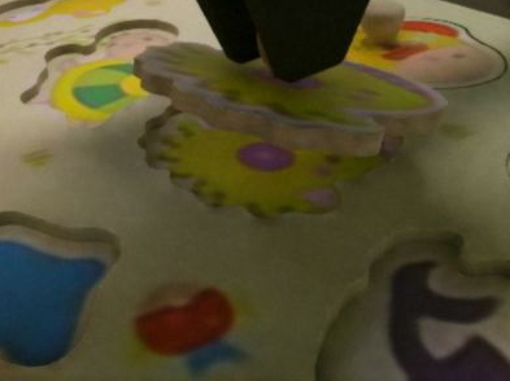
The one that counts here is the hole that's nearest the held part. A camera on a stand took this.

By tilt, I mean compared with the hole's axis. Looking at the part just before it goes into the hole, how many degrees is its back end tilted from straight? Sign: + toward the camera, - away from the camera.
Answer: -10°
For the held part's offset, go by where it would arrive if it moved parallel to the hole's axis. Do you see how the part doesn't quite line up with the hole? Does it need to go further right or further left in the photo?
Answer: It needs to go further left.
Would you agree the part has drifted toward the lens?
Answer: Yes
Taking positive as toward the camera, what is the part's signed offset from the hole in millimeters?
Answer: +16.7 mm
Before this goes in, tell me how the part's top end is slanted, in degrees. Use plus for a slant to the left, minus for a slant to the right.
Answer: -11°
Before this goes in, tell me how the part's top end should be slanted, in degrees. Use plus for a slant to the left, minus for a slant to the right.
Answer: +11°
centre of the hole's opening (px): (265, 140)
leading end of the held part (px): (283, 95)
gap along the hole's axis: 19.2 mm
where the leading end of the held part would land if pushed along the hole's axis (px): (284, 180)
